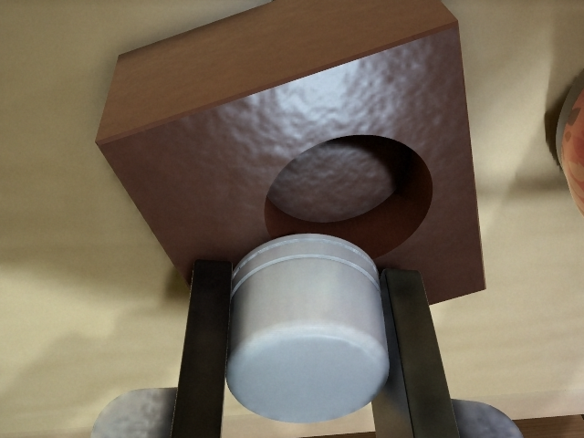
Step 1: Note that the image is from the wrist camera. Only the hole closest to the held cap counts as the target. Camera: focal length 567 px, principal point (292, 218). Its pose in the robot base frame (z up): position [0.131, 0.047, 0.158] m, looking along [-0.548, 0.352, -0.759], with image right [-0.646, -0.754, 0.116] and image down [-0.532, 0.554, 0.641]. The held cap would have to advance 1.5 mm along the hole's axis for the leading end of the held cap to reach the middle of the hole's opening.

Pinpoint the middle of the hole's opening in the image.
(348, 207)
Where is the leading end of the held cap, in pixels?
(304, 288)
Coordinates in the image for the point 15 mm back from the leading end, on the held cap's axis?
(307, 345)
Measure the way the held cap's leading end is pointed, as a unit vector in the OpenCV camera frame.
[-0.03, -0.63, 0.78]
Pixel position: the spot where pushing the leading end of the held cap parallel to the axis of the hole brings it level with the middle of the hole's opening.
(303, 282)
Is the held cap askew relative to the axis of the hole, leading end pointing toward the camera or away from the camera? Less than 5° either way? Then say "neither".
neither
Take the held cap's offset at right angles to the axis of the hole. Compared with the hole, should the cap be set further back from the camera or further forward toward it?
Further forward
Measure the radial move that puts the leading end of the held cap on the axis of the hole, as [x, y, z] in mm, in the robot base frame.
[9.5, -19.4, 0.0]
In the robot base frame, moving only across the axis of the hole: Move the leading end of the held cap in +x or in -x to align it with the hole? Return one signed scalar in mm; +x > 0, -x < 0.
9.5
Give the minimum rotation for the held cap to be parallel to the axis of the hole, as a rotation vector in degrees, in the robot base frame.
[3, -4, 0]
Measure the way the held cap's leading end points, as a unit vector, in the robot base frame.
[-0.07, -0.05, -1.00]
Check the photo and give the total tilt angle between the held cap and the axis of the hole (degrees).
5°
